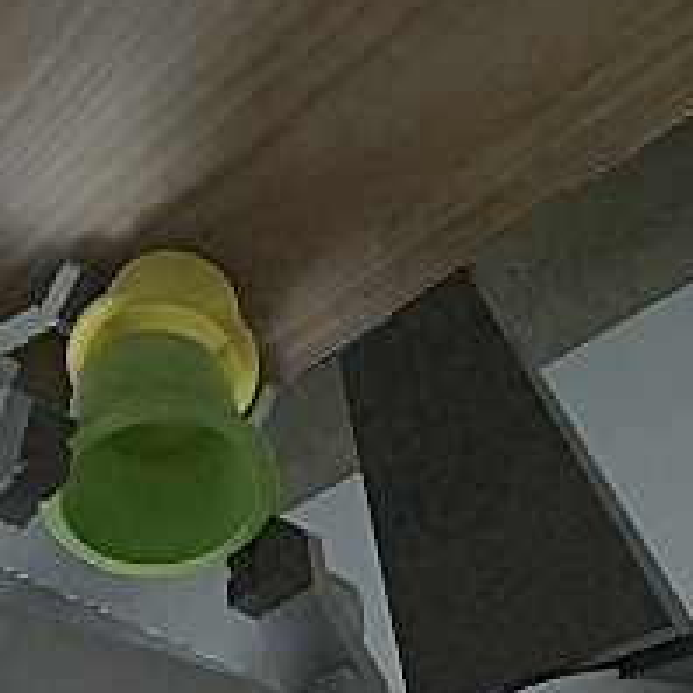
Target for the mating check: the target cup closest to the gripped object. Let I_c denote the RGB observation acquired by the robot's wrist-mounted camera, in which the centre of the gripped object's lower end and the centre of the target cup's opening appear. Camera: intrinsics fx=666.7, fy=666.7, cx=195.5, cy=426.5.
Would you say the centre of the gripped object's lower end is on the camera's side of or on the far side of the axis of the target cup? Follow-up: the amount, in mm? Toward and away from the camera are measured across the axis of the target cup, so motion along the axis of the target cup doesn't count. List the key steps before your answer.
Leading end at (152, 396), target cup at (162, 373)
Gap along the axis ≈ 21.2 mm
Pushed straight in, it lands at (160, 351)
Its miss has a component of 20.8 px towards the camera
Scale that way ≈ 2.95 px/mm
Offset = 20.8 / 2.95 = 7.1 mm
=> 7.1 mm to the camera's side
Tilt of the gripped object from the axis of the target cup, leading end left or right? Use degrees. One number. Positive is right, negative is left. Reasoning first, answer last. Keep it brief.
Leading end at (152, 396)
30 mm back along its center line: (159, 476)
If it were straight, that would be at (137, 478)
The difference has a component of 21.0 px right
At about 4.58 px/mm, that's 21.0 / 4.58 = 4.6 mm
Its back end leans asin(4.6 / 30) = 9° that way, so its leading end points left
=> -9
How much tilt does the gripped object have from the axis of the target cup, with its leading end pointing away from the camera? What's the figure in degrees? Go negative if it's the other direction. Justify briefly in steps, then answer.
If it were straight, the gripped object would be seen about 37° from end-on
It's seen about 35° from end-on
Its back end leans 37 - 35 = 2° towards the camera, so its leading end points away from the camera
=> 2
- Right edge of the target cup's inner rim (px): (239, 386)
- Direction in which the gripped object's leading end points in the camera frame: [-0.10, -0.61, 0.78]
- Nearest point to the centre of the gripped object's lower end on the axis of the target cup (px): (154, 419)
